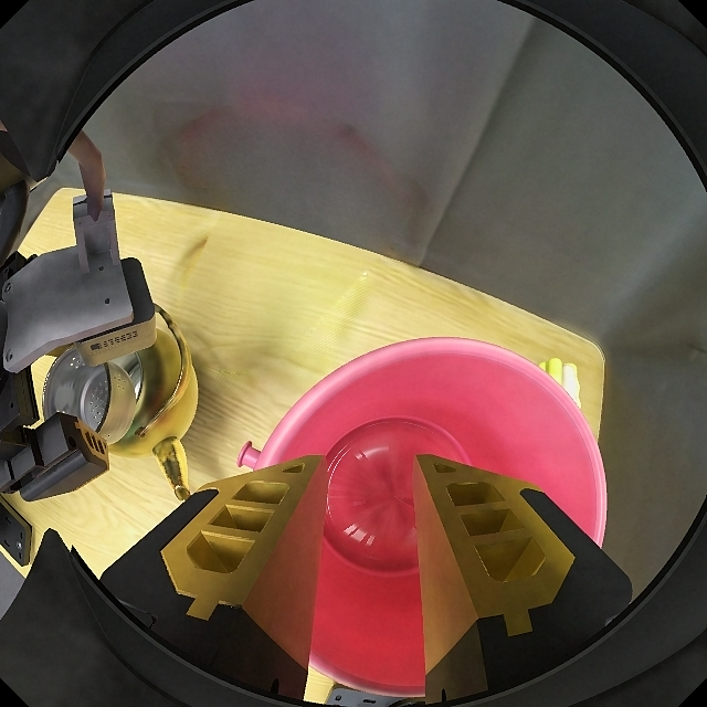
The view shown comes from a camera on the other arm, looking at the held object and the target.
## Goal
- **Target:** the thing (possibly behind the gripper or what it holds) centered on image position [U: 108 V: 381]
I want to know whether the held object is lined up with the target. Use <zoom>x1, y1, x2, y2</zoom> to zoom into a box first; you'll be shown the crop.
<zoom>10, 330, 220, 540</zoom>
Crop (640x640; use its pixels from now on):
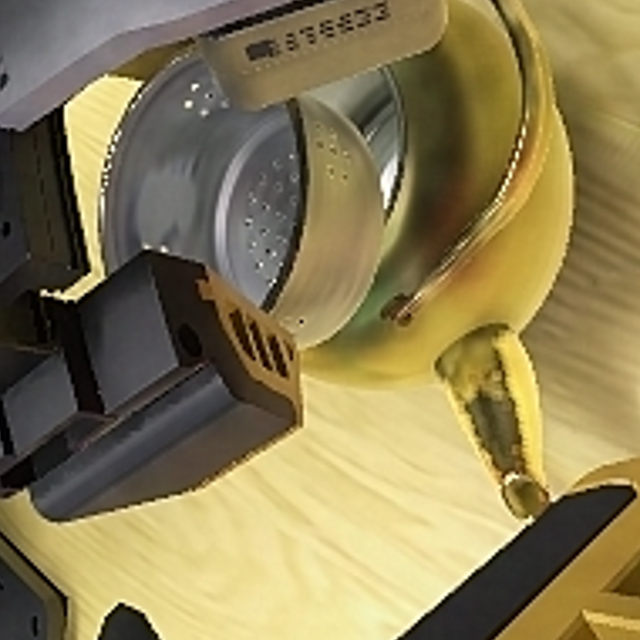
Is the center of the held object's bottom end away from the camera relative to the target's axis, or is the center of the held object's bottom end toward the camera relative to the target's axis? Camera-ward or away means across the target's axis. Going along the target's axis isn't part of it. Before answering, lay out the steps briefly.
Leading end at (297, 225), target at (299, 156)
Gap along the axis ≈ 17.2 mm
Pushed straight in, it lands at (333, 235)
Its miss has a component of 51.6 px toward the camera
Scale that way ≈ 2.61 px/mm
Offset = 51.6 / 2.61 = 19.8 mm
Answer: Toward
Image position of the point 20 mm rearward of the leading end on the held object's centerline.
(251, 212)
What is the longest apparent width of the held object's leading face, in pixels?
229
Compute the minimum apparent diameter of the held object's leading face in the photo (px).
164
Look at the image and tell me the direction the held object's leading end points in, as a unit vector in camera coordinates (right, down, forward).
[-0.05, 0.28, 0.96]
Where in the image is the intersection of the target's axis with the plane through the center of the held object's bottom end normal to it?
(263, 143)
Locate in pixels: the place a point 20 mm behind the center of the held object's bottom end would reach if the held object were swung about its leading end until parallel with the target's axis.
(251, 213)
